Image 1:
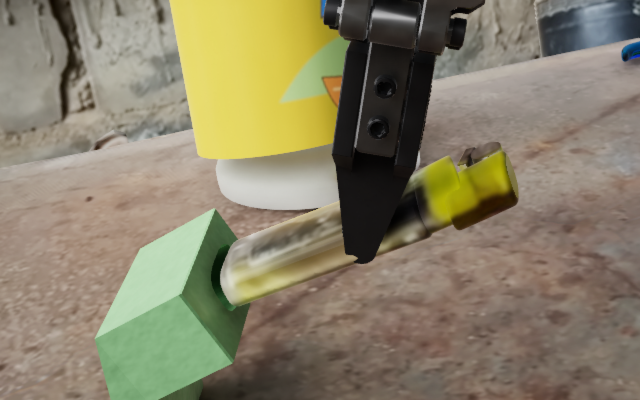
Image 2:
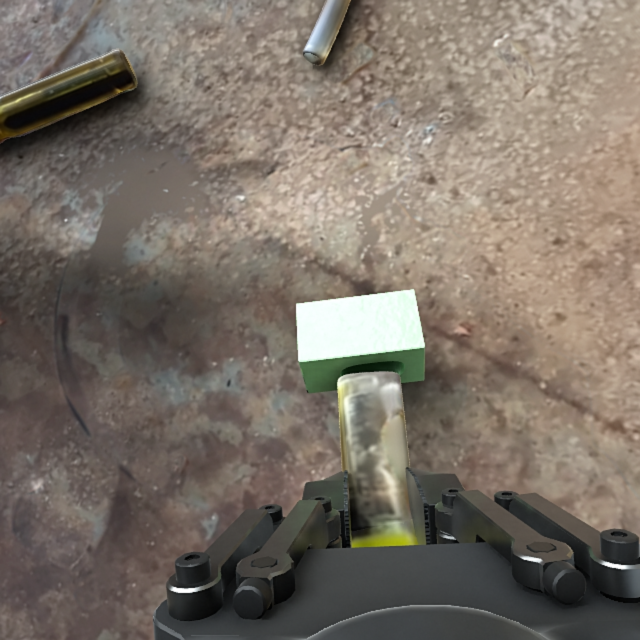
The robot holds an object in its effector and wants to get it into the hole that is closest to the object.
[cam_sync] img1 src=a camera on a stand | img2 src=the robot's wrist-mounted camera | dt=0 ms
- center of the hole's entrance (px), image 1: x=228, y=276
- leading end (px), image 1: x=232, y=274
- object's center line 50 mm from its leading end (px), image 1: x=395, y=211
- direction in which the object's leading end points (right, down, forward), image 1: [-0.88, 0.35, 0.30]
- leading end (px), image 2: x=367, y=377
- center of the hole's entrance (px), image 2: x=372, y=371
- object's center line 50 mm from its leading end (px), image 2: x=380, y=506
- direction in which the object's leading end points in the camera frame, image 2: [-0.05, -0.85, 0.52]
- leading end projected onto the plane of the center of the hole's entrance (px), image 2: x=367, y=371
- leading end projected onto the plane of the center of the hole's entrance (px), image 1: x=225, y=278
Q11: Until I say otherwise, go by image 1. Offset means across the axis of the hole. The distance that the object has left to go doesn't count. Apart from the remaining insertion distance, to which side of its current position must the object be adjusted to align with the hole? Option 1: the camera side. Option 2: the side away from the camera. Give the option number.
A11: 2
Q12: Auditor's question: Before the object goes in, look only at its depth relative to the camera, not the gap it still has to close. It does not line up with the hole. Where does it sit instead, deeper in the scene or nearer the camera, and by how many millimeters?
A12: Nearer the camera, 2.1 mm
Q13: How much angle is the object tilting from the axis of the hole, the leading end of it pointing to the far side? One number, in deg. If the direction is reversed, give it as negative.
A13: -1.1
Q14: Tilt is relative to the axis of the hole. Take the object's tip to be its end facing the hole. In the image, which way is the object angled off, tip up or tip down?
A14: Tip up
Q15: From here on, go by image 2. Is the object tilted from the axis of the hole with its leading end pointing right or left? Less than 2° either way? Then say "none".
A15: none
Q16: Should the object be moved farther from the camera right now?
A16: Yes
